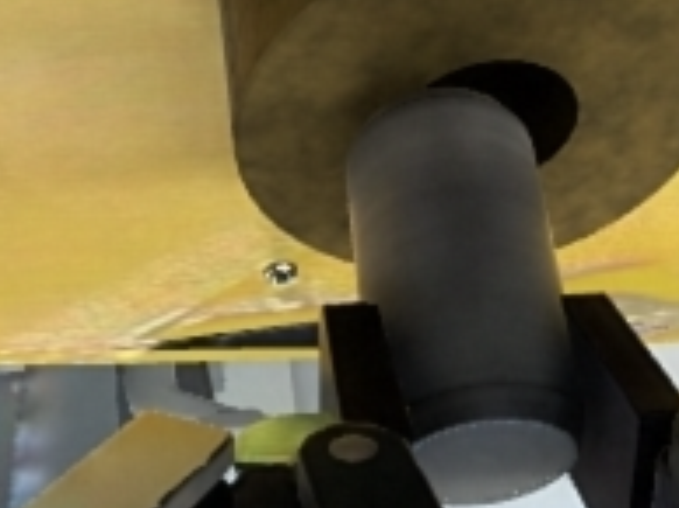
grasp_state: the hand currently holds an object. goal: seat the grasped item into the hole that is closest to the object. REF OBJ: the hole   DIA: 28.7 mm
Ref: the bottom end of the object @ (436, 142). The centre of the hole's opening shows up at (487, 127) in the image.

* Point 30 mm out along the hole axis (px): (530, 291)
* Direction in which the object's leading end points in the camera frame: [-0.02, -0.77, 0.64]
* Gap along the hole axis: 2 mm
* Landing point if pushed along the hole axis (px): (433, 131)

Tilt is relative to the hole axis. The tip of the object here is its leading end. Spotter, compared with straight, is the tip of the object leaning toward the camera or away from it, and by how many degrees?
Away from the camera, 1.9°

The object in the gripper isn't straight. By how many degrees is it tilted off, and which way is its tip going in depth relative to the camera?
1.9°, tip away from the camera

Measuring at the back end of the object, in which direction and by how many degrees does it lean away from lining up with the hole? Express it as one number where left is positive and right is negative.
+2.9°

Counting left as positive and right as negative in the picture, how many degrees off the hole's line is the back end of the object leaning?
2.9°
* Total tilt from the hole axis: 3.5°
